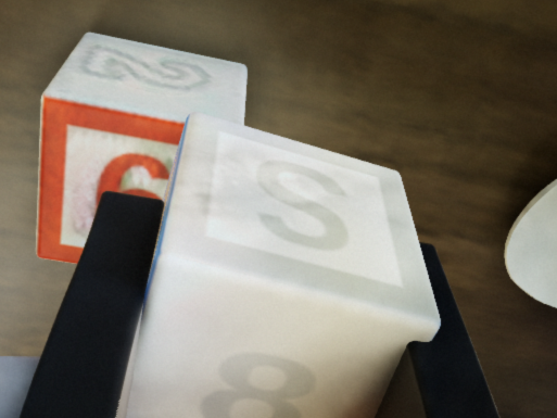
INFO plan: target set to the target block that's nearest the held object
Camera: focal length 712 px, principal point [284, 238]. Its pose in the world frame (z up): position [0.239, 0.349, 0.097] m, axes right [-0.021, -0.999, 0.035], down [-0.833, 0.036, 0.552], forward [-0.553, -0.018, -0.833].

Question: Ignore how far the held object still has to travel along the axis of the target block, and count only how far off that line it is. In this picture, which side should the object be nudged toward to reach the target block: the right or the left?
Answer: It should be nudged toward the left.

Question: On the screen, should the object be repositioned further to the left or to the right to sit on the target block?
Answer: It should be repositioned further to the left.

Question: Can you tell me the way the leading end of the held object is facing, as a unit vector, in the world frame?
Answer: [0.02, -0.01, -1.00]

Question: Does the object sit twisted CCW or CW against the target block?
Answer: It sits twisted 6° CW.

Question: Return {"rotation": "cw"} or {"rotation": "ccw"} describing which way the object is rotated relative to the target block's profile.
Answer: {"rotation": "cw"}

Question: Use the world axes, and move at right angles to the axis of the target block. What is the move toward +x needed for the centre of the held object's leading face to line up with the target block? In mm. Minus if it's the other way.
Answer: -3.0

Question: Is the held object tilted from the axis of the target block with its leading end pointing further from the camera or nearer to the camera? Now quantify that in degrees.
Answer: nearer, 1°

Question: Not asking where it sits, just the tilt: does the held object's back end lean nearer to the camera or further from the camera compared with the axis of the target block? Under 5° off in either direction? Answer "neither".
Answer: neither

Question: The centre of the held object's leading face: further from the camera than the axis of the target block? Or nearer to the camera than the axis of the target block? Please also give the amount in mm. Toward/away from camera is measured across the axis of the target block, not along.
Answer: nearer, 7.0 mm

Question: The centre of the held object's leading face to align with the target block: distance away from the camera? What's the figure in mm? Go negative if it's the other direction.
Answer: 7.0

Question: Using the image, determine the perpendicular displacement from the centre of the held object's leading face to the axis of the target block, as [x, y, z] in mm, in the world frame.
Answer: [-3.0, 20.3, 0.0]

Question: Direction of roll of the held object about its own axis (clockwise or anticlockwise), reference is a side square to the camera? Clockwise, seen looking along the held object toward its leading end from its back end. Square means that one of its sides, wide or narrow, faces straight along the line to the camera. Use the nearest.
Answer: clockwise

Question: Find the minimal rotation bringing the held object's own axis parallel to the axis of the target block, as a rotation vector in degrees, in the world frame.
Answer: [1, 1, 0]

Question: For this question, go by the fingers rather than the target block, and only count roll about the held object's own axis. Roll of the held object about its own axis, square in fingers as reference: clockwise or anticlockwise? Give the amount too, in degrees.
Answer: clockwise, 6°

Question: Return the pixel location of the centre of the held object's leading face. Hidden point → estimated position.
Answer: [264, 228]

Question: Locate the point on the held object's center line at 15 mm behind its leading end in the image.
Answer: [264, 298]

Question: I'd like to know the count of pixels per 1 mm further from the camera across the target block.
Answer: 5.5

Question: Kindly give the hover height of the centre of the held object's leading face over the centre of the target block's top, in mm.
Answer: 14.3 mm

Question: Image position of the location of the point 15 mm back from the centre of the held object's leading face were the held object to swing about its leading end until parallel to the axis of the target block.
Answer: [265, 295]

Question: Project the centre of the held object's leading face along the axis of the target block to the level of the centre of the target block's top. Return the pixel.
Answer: [263, 178]

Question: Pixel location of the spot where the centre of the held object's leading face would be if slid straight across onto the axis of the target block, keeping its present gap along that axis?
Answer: [119, 251]
